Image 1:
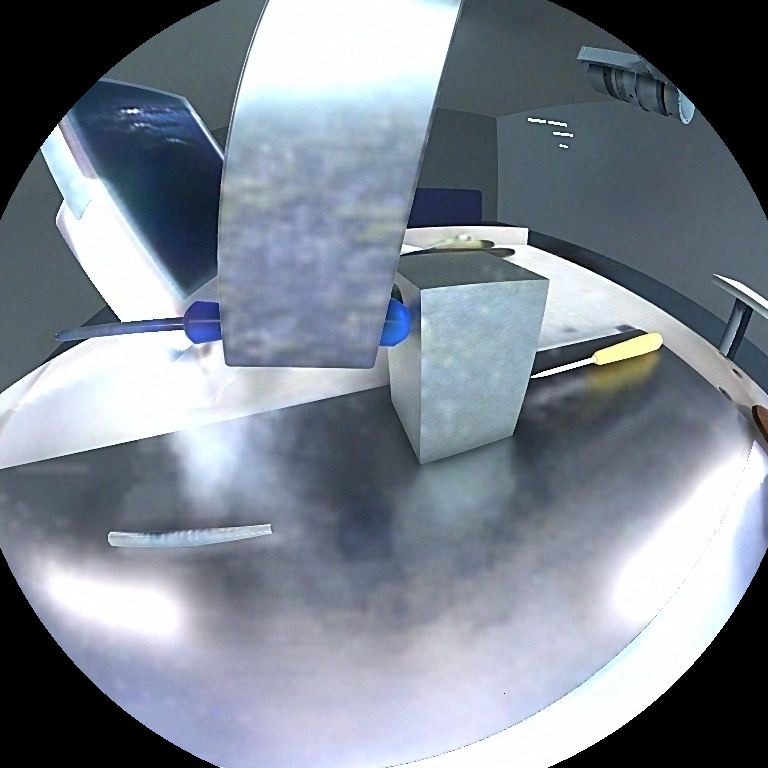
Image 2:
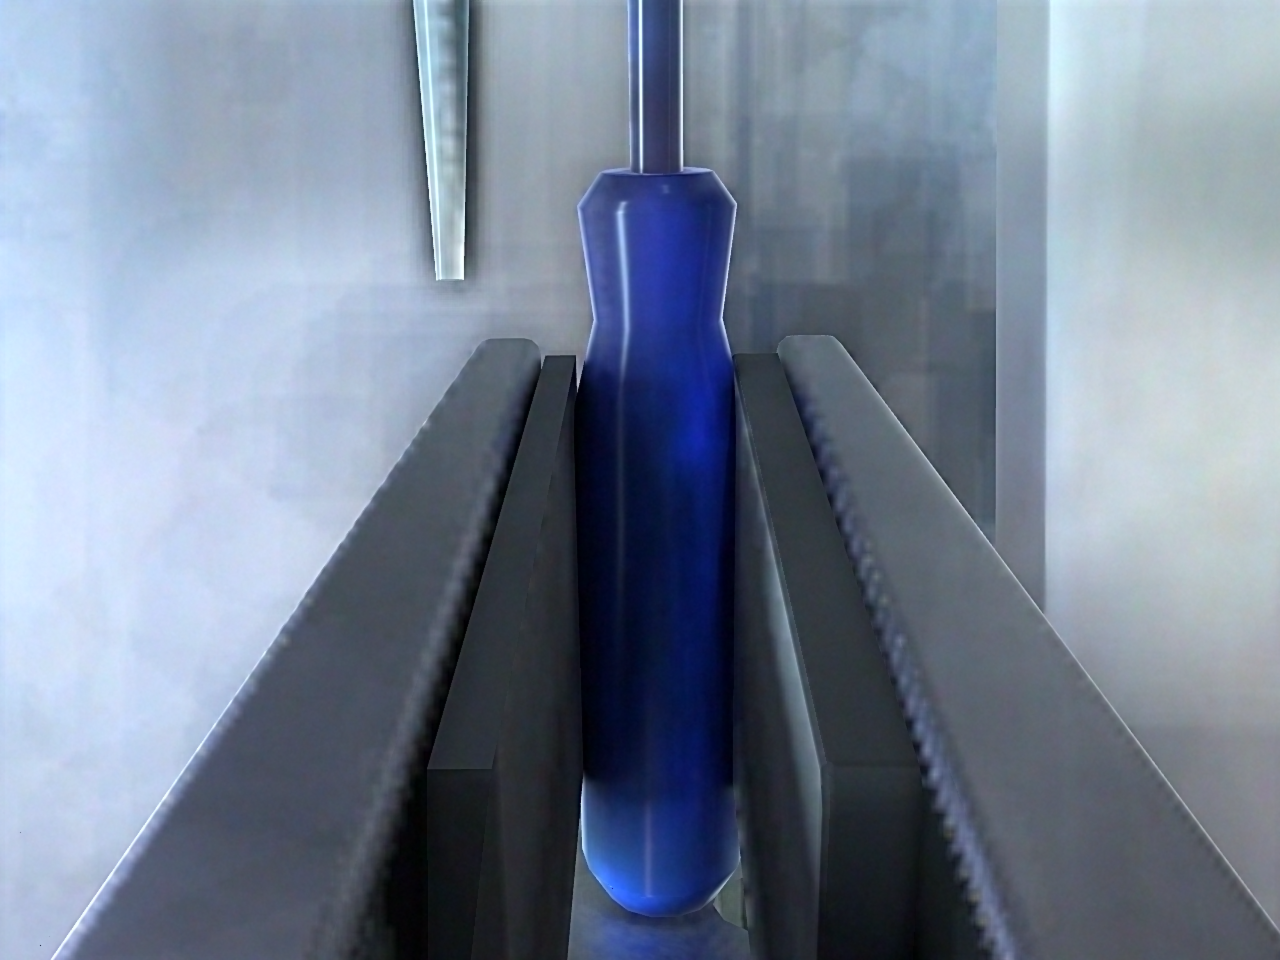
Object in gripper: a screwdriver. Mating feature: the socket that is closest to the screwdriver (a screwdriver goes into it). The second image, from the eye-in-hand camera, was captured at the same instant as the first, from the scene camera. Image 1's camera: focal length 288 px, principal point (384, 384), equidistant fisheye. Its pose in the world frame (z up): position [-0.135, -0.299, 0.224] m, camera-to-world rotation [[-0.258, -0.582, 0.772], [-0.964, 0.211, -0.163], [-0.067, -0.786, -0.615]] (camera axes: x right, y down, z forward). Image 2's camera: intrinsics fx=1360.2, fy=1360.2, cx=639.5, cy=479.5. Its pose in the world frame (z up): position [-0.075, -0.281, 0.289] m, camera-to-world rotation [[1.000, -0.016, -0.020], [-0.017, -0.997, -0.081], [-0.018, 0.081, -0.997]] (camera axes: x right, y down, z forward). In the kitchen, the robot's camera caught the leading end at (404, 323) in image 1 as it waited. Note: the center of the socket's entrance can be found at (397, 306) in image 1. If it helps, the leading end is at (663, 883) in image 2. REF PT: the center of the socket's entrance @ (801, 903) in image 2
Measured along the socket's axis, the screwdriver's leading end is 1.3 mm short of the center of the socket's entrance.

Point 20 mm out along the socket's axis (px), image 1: (322, 319)
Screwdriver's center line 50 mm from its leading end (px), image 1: (189, 322)
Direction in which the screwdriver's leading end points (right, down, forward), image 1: [0.96, -0.02, 0.29]
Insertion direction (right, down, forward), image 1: [0.96, -0.21, 0.16]
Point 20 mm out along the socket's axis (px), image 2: (799, 626)
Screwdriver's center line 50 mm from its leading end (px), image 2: (658, 172)
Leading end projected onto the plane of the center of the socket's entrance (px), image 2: (663, 901)
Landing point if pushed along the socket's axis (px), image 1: (409, 322)
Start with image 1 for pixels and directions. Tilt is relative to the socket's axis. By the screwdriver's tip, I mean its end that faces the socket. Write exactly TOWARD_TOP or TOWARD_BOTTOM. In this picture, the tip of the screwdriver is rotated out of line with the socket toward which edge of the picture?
TOWARD_BOTTOM
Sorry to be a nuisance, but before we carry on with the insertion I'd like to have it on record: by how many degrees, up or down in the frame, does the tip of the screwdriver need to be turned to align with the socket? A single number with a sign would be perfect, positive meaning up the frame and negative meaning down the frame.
+12°
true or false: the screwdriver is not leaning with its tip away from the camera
false
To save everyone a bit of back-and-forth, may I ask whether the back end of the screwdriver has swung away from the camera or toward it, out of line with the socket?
Toward
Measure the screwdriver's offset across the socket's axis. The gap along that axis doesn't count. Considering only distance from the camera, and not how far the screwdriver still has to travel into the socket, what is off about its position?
It is too close to the camera
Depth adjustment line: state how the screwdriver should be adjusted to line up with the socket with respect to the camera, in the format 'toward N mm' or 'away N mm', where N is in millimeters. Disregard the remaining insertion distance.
away 8.7 mm
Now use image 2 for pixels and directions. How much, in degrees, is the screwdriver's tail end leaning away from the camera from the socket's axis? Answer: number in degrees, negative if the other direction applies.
-13
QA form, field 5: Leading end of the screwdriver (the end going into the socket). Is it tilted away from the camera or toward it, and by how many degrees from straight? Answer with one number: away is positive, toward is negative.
13°
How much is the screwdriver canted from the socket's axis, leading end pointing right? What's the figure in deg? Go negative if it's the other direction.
-1
